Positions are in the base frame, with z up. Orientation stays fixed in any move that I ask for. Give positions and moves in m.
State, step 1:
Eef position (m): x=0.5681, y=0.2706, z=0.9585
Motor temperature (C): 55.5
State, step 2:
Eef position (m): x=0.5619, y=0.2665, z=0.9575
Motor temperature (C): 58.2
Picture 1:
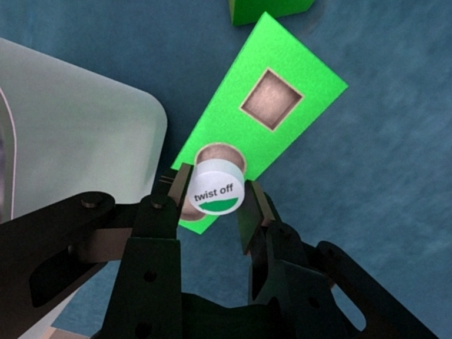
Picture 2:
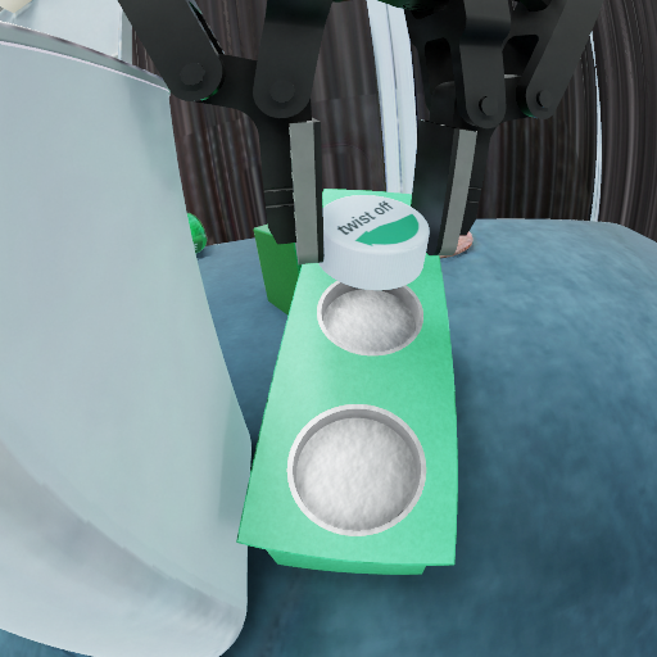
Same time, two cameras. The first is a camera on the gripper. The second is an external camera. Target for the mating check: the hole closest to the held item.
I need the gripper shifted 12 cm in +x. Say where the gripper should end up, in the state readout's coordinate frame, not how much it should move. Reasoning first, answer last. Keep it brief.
Now at x=0.5619, y=0.2665, z=0.9575
Move by x=0.1200, y=0.0000, z=0.0000
x: 0.5619 + 0.1200 = 0.6819
y: 0.2665 + 0.0000 = 0.2665
z: 0.9575 + 0.0000 = 0.9575
So: x=0.6819, y=0.2665, z=0.9575
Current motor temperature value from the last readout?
58.2 C
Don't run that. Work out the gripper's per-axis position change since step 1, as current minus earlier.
x=-0.0062, y=-0.0041, z=-0.0010
